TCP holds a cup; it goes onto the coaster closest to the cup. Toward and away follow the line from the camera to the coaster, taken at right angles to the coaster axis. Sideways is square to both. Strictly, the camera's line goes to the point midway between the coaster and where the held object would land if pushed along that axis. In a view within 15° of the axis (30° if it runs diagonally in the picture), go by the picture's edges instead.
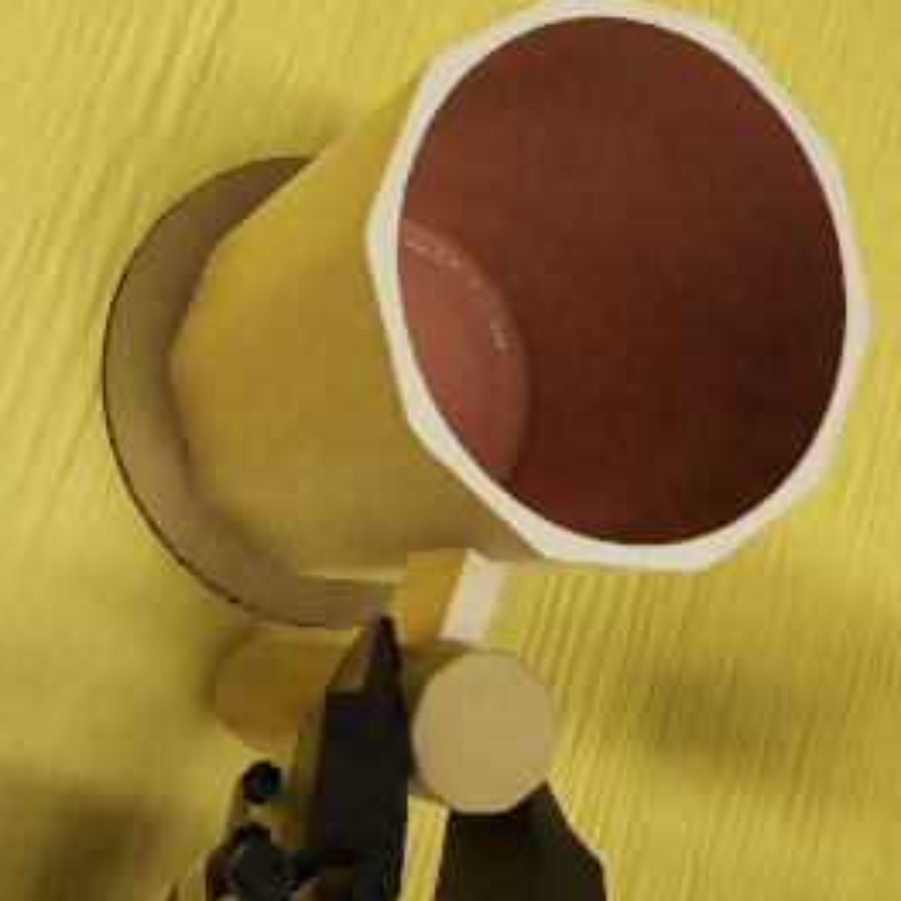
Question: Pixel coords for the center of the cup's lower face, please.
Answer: [363, 389]
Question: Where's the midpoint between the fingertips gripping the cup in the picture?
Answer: [430, 659]
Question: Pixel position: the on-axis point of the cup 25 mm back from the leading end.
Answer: [412, 370]
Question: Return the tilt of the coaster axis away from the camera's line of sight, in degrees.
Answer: 28.2
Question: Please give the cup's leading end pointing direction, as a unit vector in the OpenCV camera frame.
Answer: [-0.40, 0.02, 0.91]
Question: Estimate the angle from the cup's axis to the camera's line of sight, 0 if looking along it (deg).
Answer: 23.7
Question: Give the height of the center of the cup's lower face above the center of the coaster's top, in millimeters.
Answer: 8.1
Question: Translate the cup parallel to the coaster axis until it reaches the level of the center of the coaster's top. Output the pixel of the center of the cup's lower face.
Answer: [346, 395]
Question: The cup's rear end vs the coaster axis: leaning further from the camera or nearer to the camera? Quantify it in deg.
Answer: 5.5 deg nearer
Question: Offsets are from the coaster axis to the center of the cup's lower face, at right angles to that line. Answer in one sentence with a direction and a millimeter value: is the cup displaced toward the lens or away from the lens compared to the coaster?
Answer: It is displaced 1.8 mm away from the lens.
